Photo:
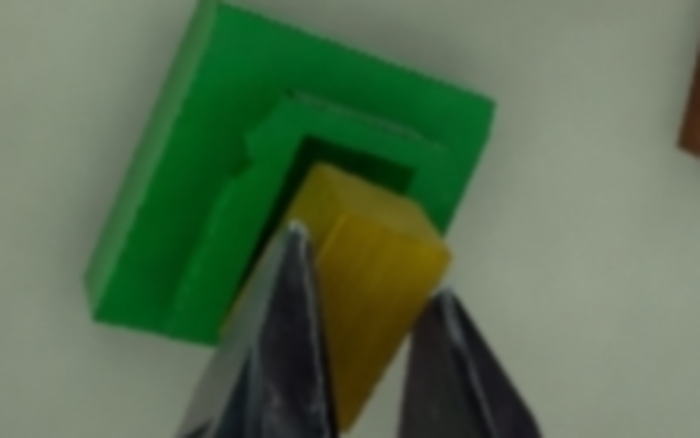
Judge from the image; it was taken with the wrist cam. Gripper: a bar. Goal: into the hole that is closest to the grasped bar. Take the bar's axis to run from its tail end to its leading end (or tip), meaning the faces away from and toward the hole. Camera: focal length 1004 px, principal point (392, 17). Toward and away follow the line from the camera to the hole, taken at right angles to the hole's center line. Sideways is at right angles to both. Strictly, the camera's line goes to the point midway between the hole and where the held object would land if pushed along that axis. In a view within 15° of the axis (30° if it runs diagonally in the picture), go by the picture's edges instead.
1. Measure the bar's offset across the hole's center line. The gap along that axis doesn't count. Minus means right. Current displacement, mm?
1.8 mm

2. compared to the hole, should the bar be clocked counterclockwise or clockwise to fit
counterclockwise

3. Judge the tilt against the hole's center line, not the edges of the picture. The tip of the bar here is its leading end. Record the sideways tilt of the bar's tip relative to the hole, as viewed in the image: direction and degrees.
Right, 6°

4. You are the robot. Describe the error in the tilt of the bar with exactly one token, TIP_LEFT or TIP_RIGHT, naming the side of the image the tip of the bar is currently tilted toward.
TIP_RIGHT

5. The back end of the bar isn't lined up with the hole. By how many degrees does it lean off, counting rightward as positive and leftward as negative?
-6°

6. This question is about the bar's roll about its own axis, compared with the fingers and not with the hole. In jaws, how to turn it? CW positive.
-8°
